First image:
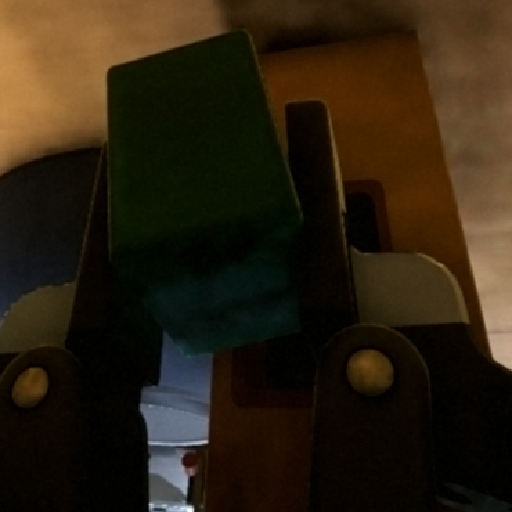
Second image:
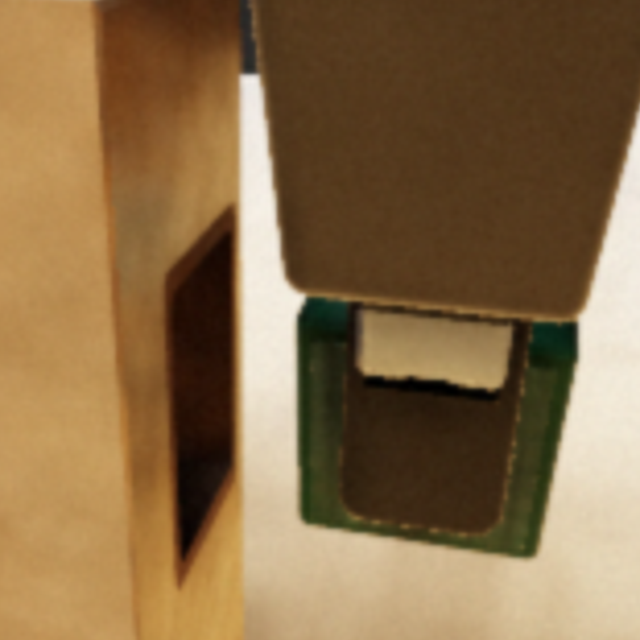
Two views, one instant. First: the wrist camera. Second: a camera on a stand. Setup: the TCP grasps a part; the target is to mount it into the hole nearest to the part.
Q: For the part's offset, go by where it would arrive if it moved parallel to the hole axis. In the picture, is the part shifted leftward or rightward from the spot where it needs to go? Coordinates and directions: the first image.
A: It's shifted leftward.
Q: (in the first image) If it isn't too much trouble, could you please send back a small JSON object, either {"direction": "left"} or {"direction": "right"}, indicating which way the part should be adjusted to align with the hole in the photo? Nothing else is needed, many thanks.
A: {"direction": "right"}
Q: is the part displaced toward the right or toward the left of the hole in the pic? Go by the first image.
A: toward the left
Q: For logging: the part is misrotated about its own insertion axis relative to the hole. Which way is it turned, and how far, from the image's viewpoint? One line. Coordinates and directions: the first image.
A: counterclockwise 12 degrees
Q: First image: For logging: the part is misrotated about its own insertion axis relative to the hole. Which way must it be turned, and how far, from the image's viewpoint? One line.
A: clockwise 12 degrees
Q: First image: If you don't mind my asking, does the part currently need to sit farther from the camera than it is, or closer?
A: closer
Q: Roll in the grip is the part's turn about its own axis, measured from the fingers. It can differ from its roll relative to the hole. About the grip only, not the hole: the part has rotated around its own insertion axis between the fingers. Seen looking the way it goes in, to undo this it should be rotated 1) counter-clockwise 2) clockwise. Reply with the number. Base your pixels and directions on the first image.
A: 2
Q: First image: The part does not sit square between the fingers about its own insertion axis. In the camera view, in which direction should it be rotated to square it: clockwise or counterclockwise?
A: Clockwise
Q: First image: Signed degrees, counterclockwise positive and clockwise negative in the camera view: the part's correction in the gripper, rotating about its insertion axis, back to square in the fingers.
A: -10°
